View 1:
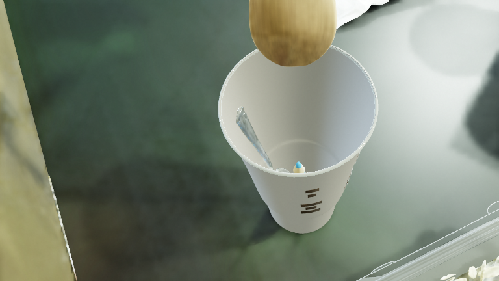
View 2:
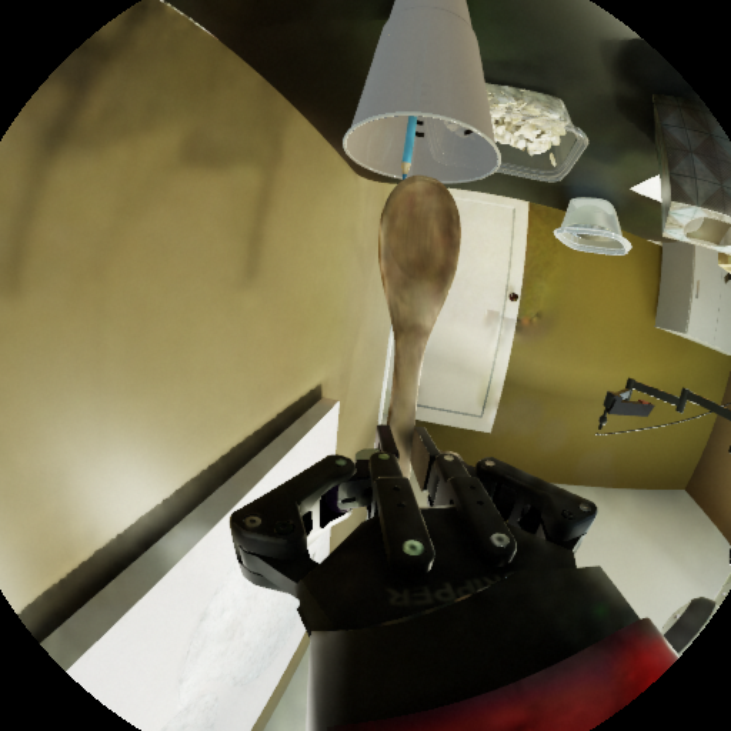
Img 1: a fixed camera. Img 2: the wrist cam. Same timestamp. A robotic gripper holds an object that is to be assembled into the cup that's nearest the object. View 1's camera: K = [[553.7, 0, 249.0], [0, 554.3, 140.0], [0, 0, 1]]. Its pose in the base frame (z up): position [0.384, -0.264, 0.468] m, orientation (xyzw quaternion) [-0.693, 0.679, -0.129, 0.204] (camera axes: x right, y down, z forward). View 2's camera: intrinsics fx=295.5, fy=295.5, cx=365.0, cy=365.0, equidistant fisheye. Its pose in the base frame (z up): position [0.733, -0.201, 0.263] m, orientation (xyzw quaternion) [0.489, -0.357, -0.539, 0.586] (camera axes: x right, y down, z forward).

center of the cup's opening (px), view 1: (296, 102)
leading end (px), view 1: (294, 64)
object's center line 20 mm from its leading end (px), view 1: (293, 40)
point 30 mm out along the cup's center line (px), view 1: (295, 75)
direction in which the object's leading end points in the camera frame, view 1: [0.09, 0.57, 0.81]
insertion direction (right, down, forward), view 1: [0.10, 0.46, 0.88]
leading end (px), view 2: (425, 177)
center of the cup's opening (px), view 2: (421, 155)
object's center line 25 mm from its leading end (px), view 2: (423, 216)
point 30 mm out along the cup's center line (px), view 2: (417, 197)
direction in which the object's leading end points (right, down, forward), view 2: [0.09, -0.99, -0.14]
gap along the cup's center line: 21.0 mm
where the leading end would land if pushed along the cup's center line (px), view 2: (428, 147)
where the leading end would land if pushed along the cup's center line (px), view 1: (295, 83)

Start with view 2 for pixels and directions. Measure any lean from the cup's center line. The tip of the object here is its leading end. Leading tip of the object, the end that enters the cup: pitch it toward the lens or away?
Toward the lens

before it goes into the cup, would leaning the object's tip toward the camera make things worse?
no

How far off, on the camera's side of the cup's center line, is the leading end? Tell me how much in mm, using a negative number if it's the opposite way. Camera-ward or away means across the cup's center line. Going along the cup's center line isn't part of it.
+13.4

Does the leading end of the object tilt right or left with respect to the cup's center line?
left

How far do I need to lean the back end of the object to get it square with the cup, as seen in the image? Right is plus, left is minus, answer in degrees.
-2°

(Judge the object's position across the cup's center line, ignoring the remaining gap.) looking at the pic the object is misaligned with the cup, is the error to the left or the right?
to the right

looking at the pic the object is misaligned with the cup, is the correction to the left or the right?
to the left

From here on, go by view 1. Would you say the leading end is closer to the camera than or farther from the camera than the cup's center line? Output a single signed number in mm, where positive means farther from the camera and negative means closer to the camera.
+13.9

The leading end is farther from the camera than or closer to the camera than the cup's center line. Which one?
farther

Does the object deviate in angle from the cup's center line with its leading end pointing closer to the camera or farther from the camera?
closer

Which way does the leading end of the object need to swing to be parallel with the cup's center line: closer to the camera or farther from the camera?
farther
